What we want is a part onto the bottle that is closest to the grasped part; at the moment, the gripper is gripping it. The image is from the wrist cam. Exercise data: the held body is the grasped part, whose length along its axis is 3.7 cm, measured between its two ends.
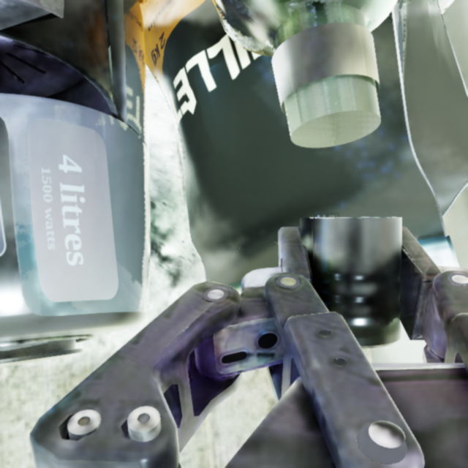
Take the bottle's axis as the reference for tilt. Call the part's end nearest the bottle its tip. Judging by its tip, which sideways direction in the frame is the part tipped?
Right

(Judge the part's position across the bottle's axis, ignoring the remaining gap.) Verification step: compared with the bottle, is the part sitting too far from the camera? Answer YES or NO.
YES

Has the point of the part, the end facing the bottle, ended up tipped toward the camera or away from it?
Toward the camera

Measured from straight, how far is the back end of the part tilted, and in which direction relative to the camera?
11°, away from the camera

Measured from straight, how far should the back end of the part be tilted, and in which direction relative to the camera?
11°, toward the camera
